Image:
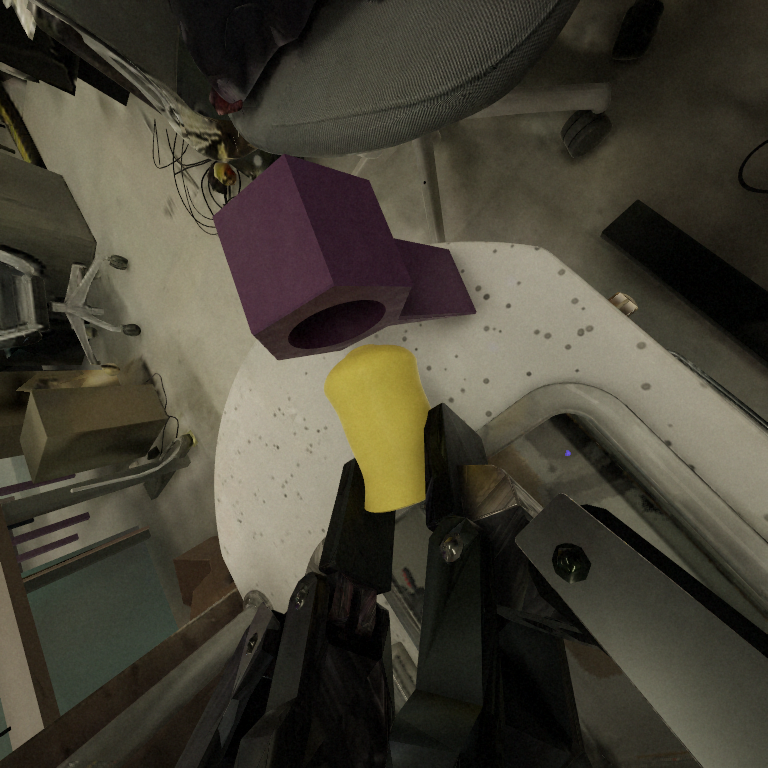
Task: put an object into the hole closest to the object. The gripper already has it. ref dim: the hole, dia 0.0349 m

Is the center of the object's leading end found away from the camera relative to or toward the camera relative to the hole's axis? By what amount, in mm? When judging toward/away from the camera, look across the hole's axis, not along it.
0 mm
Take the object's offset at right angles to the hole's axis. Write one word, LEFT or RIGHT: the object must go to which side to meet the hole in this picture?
LEFT
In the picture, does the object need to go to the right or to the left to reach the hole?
It needs to go to the left.
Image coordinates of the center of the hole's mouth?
[338, 327]
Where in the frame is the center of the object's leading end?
[360, 348]
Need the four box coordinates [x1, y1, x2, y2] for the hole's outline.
[287, 300, 385, 348]
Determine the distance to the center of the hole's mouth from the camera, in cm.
10.3 cm
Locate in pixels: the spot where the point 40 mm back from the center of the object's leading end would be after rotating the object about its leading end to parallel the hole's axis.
[402, 460]
